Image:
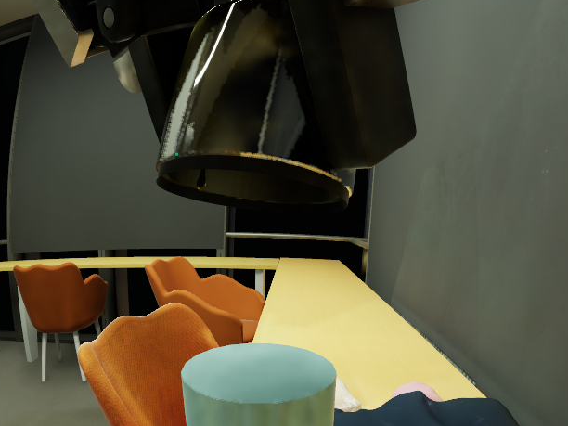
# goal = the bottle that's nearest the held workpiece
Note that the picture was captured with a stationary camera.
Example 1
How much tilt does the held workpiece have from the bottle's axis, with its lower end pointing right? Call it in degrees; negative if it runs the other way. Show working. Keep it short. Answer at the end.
Lower end at (251, 196)
30 mm back along its center line: (279, 58)
If it were straight, that would be at (265, 49)
The difference has a component of 15.1 px right
At about 5.06 px/mm, that's 15.1 / 5.06 = 3.0 mm
Its tail end leans asin(3.0 / 30) = 6° that way, so its lower end points left
So: -6

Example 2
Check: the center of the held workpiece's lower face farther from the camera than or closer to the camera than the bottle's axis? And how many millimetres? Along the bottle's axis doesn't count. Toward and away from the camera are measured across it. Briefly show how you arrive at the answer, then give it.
Lower end at (251, 196), bottle at (259, 366)
Gap along the axis ≈ 33.8 mm
Pushed straight on, it lands at (248, 368)
Its miss has a component of 1.2 px closer to the camera
Scale that way ≈ 1.79 px/mm
Offset = 1.2 / 1.79 = 0.7 mm
So: 0.7 mm closer

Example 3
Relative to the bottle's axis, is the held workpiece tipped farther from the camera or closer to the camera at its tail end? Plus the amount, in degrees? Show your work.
If it were straight, the held workpiece would be seen about 93° from end-on
It's seen about 100° from end-on
Its tail end leans 100 - 93 = 7° farther from the camera, so its lower end points closer to the camera
So: 7° farther
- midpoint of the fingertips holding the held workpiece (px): (289, 167)
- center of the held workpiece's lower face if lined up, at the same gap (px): (263, 197)
